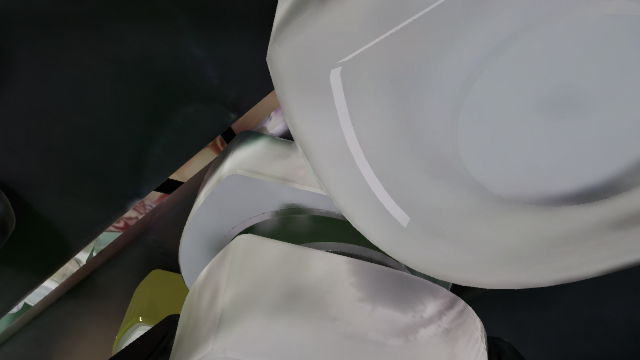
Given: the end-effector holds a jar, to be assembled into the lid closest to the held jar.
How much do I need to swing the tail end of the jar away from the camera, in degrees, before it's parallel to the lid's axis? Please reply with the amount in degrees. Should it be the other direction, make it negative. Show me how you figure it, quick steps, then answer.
Leading end at [332, 305]
10 mm back along its center line: [329, 350]
If it were straight, that would be at [328, 351]
The difference has a component of 1.5 px toward the camera
At about 2.9 px/mm, that's 1.5 / 2.9 = 0.5 mm
Its tail end leans asin(0.5 / 10) = 3° that way, so its leading end points away from the camera
So: 3
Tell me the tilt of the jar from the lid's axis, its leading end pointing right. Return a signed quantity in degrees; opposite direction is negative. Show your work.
Leading end at [332, 305]
10 mm back along its center line: [329, 350]
If it were straight, that would be at [328, 351]
The difference has a component of 0.2 px right
At about 5.49 px/mm, that's 0.2 / 5.49 = 0.0 mm
Its tail end leans asin(0.0 / 10) = 0° that way
So: 0
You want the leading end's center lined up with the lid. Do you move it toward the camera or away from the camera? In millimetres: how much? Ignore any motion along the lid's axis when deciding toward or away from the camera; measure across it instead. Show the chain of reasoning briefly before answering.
Leading end at [332, 305], lid at [312, 280]
Gap along the axis ≈ 6.1 mm
Pushed straight in, it lands at [334, 280]
Its miss has a component of 1.7 px toward the camera
Scale that way ≈ 3.0 px/mm
Offset = 1.7 / 3.0 = 0.6 mm
So: Away, 0.6 mm
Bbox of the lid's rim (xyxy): [220, 215, 406, 331]
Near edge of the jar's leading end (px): [340, 242]
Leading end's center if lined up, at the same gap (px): [309, 304]
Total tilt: 3°
